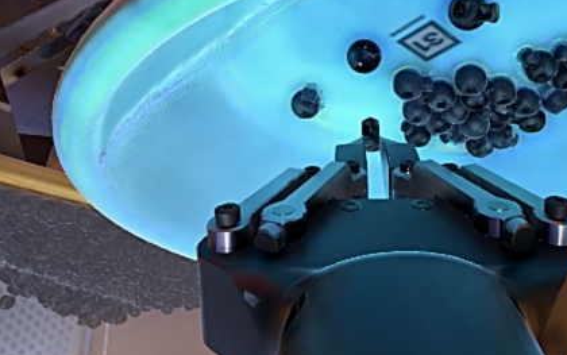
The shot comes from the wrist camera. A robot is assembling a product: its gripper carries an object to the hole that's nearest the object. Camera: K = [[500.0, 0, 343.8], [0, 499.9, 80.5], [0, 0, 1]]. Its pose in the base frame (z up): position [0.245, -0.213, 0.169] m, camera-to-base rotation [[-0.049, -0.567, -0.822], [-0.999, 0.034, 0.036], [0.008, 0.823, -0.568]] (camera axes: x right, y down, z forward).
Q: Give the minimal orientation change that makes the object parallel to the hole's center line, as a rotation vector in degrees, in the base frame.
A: [0, 3, 0]

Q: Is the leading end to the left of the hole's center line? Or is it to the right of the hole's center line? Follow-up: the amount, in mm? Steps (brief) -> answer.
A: Leading end at (370, 118), hole at (364, 67)
Gap along the axis ≈ 30.9 mm
Pushed straight in, it lands at (367, 65)
Its miss has a component of 3.3 px to the right
Scale that way ≈ 1.97 px/mm
Offset = 3.3 / 1.97 = 1.7 mm
=> Right, 1.7 mm

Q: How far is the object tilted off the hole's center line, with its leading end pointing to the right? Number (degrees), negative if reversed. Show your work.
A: Leading end at (370, 118)
10 mm back along its center line: (371, 137)
If it were straight, that would be at (370, 136)
The difference has a component of 0.1 px to the right
At about 2.18 px/mm, that's 0.1 / 2.18 = 0.0 mm
Its back end leans asin(0.0 / 10) = 0° that way
=> 0

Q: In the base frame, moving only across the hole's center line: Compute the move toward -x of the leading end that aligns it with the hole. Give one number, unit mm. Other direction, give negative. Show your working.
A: Move to the right ≈ -1.7 mm, along [0.01, -1.00, 0.00]
Move further from the camera ≈ 1.7 mm, along [-1.00, -0.01, 0.00]
x: -1.7 × 0.01 + 1.7 × -1.0 = -1.7 mm
=> 1.7
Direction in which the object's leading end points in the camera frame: [-0.02, -0.85, 0.52]
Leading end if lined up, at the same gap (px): (366, 120)
